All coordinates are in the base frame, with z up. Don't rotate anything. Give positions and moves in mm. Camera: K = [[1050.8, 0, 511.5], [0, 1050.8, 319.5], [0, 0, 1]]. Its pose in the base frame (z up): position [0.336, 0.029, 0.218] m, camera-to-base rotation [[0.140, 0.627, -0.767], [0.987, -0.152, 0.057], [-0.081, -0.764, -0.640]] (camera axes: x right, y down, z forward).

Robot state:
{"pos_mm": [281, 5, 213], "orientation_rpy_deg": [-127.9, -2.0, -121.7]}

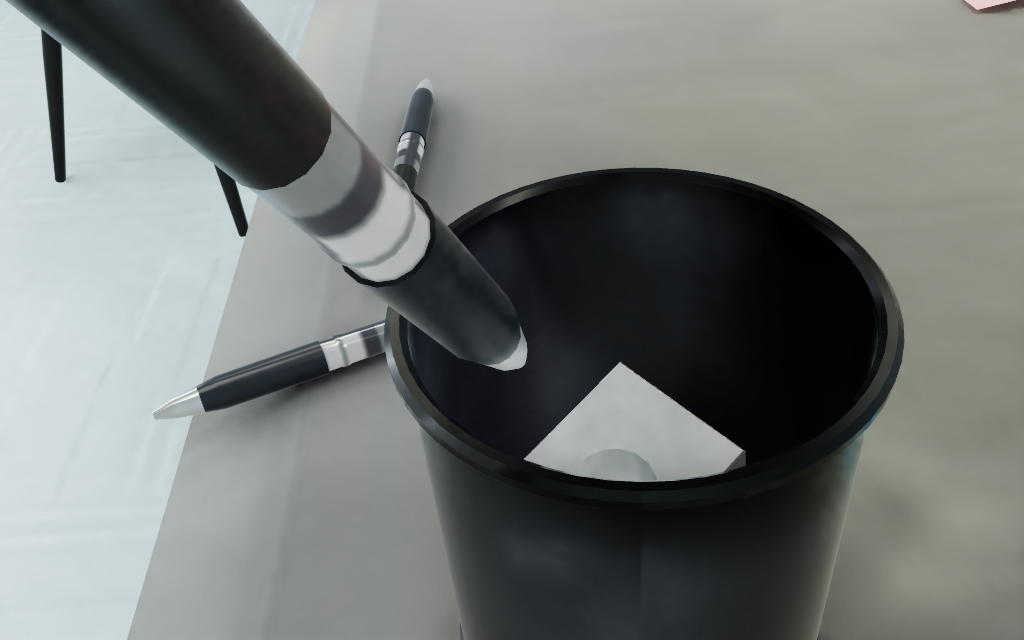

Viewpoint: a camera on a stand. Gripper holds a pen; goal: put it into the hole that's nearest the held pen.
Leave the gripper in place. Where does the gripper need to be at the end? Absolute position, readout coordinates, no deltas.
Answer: [281, 5, 213]
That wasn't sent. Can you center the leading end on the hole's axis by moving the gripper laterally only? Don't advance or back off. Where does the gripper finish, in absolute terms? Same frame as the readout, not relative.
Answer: [285, 14, 213]
